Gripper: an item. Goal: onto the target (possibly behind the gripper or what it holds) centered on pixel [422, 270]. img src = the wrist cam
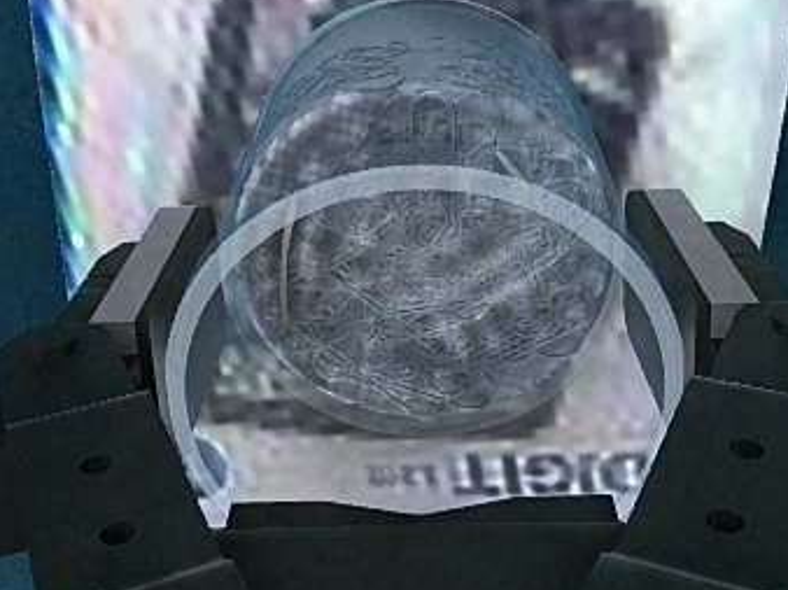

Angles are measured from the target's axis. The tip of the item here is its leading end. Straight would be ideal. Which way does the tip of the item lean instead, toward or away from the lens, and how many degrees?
Toward the lens, 2°
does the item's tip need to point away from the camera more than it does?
yes
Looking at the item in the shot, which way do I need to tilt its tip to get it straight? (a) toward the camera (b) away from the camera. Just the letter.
b
